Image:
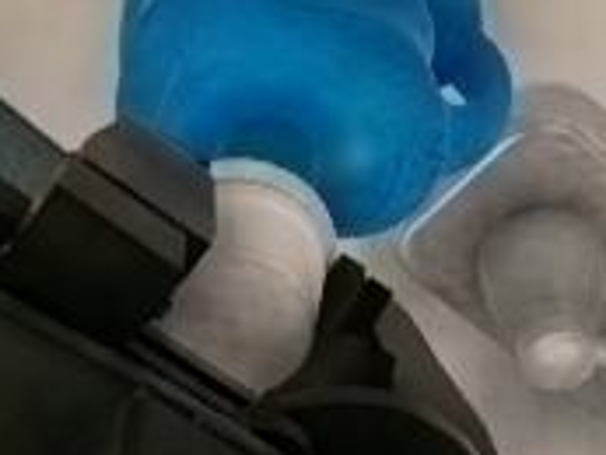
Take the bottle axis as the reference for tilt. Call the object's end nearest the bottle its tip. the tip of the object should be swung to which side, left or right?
right

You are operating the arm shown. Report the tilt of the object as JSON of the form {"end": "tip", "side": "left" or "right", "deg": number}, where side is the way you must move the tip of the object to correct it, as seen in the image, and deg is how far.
{"end": "tip", "side": "right", "deg": 2.2}

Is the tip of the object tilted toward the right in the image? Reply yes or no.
no

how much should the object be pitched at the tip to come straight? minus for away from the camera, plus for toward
+8.5°

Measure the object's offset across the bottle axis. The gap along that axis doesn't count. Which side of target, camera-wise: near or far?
Near.

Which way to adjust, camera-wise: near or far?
Far.

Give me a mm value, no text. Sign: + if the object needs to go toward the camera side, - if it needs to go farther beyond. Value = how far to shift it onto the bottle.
-3.1

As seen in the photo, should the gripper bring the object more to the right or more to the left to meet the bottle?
It should bring it more to the right.

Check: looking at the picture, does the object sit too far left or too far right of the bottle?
Too far left

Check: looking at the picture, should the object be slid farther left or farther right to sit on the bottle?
Farther right
